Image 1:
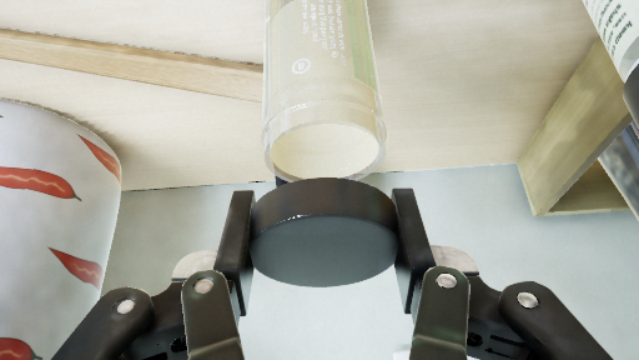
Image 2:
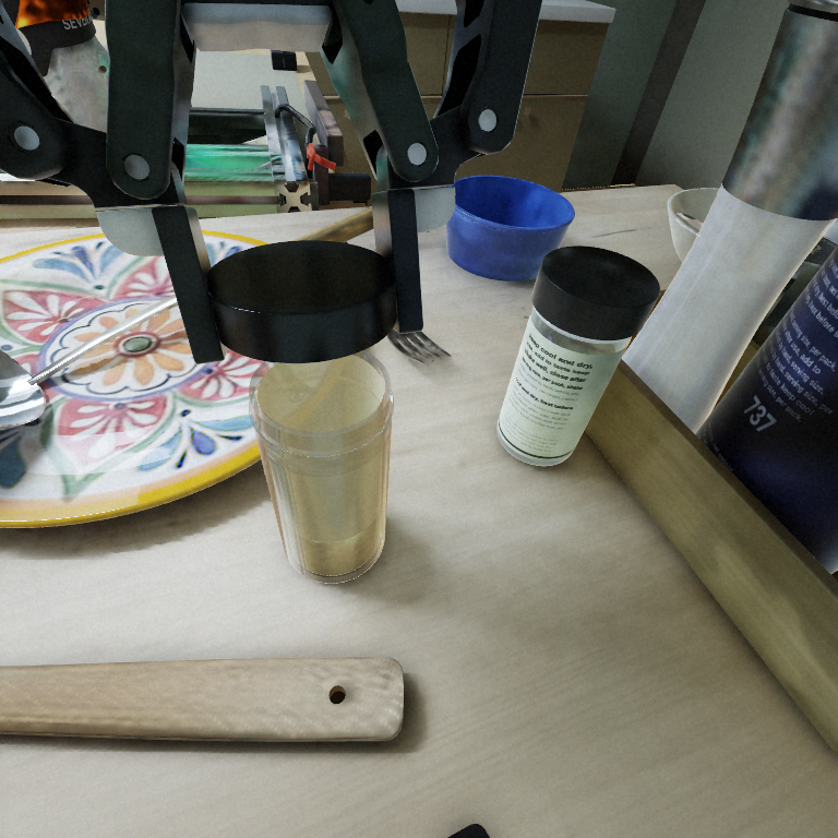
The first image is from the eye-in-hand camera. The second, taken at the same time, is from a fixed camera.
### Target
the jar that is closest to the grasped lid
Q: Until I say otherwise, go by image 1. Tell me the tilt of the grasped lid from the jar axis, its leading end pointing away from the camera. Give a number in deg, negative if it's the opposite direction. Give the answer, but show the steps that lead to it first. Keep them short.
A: Leading end at [323, 222]
10 mm back along its center line: [324, 248]
If it were straight, that would be at [324, 249]
The difference has a component of 1.5 px toward the camera
At about 1.08 px/mm, that's 1.5 / 1.08 = 1.4 mm
Its back end leans asin(1.4 / 10) = 8° that way, so its leading end points away from the camera
Final answer: 8

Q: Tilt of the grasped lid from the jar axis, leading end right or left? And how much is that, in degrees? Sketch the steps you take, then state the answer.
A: Leading end at [323, 222]
10 mm back along its center line: [324, 248]
If it were straight, that would be at [324, 249]
The difference has a component of 0.3 px left
At about 3.03 px/mm, that's 0.3 / 3.03 = 0.1 mm
Its back end leans asin(0.1 / 10) = 1° that way, so its leading end points right
Final answer: Right, 1°

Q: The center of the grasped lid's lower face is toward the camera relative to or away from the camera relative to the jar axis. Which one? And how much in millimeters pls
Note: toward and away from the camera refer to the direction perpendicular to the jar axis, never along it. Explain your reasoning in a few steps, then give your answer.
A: Image 1: leading end at [323, 222], jar at [325, 157]
Image 2: leading end at [307, 316], jar at [321, 384]
Let g be the gap along the axis, d the offset away from image 1's camera, and s the offset to the right in image 1
s ≈ -2.0 mm
In image 1 it looks 21.9 mm out along the axis: 0.84 g + 0.54 d = 21.9
In image 2 it looks 19.6 mm out along the axis: 0.74 g - 0.67 d + 0.09 s = 19.6
Solving: g = 26.3 mm, d = -0.4 mm
Final answer: Toward, 0.4 mm
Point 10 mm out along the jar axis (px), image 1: [326, 180]
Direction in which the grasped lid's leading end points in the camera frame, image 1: [-0.03, -0.79, 0.61]
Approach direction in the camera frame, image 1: [-0.05, -0.87, 0.49]
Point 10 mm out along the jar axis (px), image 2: [319, 360]
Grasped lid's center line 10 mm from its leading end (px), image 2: [303, 282]
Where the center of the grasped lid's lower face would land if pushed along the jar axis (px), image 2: [314, 384]
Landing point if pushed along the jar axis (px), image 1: [319, 157]
